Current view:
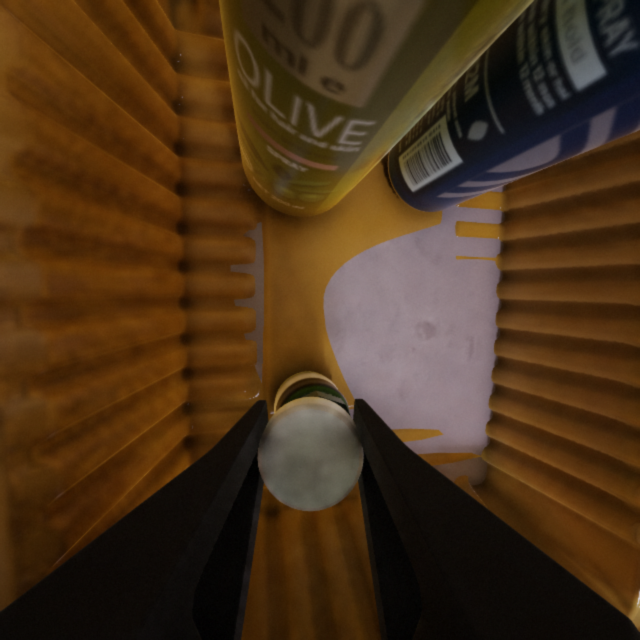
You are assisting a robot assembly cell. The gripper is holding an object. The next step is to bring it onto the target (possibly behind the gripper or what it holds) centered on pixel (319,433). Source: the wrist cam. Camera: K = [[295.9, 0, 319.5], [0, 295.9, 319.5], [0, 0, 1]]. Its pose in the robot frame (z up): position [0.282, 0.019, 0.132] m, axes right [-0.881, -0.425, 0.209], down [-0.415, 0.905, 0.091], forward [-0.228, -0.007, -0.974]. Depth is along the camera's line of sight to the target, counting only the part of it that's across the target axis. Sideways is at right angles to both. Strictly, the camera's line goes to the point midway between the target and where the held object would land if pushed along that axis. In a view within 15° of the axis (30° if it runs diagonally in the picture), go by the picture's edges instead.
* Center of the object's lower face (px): (311, 446)
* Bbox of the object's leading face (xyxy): [261, 396, 360, 496]
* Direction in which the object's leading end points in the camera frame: [-0.02, 0.02, 1.00]
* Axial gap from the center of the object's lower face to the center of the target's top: 8 mm
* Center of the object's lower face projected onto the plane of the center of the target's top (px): (307, 435)
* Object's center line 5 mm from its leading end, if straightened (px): (313, 454)
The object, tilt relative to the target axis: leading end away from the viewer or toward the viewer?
Away
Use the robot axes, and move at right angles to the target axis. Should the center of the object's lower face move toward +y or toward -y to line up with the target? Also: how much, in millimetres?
-y, 2 mm
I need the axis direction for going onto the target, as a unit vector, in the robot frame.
[0.00, 0.00, -1.00]
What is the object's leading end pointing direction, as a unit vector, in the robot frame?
[-0.22, 0.02, -0.97]
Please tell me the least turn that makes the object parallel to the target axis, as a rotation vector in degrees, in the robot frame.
[-1, -13, 0]
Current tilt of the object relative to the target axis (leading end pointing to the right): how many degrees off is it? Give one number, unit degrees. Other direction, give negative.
8
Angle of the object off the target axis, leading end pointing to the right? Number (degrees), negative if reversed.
8
